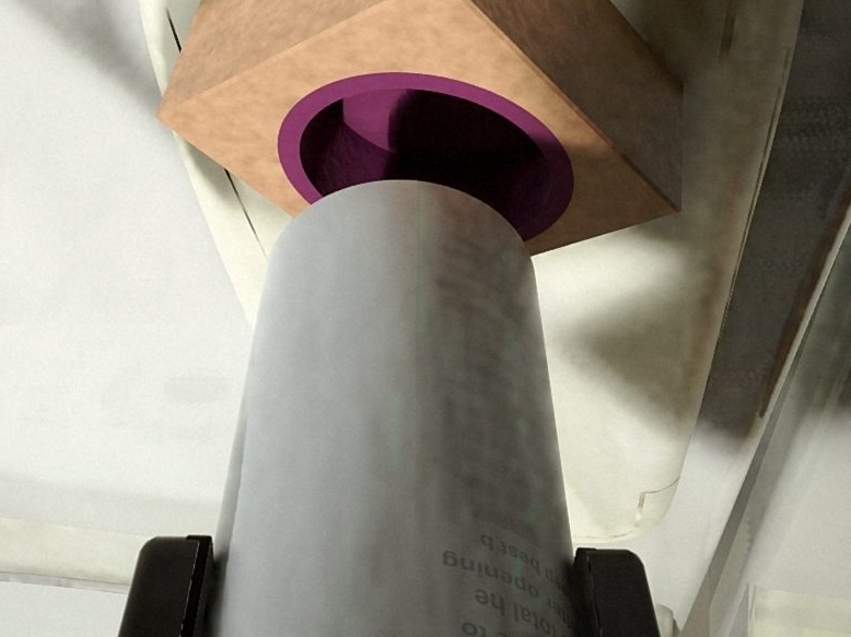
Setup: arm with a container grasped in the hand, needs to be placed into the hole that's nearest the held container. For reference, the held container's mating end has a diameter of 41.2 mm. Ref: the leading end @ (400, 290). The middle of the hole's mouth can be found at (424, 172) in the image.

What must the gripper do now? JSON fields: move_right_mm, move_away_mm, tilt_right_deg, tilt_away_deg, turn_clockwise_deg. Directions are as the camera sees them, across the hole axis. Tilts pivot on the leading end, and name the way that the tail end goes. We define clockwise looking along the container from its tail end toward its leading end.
{"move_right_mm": 0.1, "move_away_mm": 6.3, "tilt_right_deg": -6, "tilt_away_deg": 21, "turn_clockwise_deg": 0}
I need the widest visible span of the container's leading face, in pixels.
271 px
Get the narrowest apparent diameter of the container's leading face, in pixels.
210 px
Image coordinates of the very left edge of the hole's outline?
(299, 148)
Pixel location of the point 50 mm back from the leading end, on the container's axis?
(393, 576)
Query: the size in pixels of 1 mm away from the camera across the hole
3.4
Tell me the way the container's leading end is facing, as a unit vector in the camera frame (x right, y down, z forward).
[-0.02, -0.51, 0.86]
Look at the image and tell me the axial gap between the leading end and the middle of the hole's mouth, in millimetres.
27.1 mm
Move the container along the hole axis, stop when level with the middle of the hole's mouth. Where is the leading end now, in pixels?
(427, 150)
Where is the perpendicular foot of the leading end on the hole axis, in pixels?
(397, 310)
